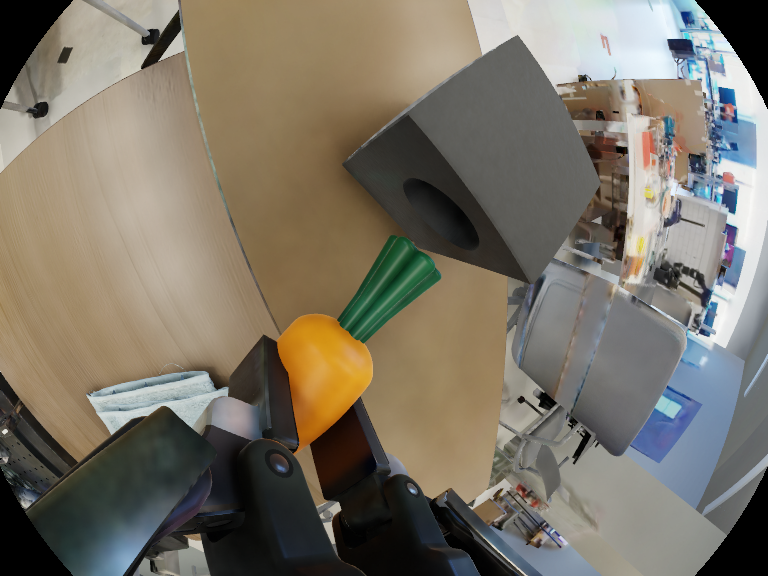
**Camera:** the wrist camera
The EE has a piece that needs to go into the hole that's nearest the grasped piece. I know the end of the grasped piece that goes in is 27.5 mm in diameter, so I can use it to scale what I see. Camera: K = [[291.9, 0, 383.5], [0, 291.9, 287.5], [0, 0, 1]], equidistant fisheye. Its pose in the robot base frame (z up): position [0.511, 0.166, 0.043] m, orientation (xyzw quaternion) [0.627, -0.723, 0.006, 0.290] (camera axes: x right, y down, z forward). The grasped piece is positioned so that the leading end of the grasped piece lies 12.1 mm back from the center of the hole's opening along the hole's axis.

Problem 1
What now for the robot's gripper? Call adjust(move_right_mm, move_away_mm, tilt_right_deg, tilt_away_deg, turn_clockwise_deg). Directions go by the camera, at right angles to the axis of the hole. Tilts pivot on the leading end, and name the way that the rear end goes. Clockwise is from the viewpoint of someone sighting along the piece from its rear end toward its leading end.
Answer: adjust(-3.0, -3.5, -2, 0, 0)

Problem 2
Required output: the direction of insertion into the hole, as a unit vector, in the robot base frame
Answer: [0.62, -0.78, 0.00]

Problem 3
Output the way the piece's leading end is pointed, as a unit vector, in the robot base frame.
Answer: [0.64, -0.77, -0.02]

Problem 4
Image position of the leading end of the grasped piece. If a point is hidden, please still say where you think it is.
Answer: (418, 252)

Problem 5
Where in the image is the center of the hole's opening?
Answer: (439, 215)

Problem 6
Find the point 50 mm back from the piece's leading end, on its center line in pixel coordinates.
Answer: (311, 375)

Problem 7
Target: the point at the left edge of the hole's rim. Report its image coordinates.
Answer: (403, 182)

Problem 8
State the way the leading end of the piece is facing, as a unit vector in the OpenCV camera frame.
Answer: [0.66, -0.75, 0.04]

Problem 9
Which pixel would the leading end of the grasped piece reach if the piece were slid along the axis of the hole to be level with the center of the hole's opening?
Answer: (444, 225)

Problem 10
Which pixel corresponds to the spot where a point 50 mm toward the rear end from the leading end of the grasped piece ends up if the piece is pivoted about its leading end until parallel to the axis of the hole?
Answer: (308, 371)

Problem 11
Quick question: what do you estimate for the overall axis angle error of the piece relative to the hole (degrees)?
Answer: 2 degrees
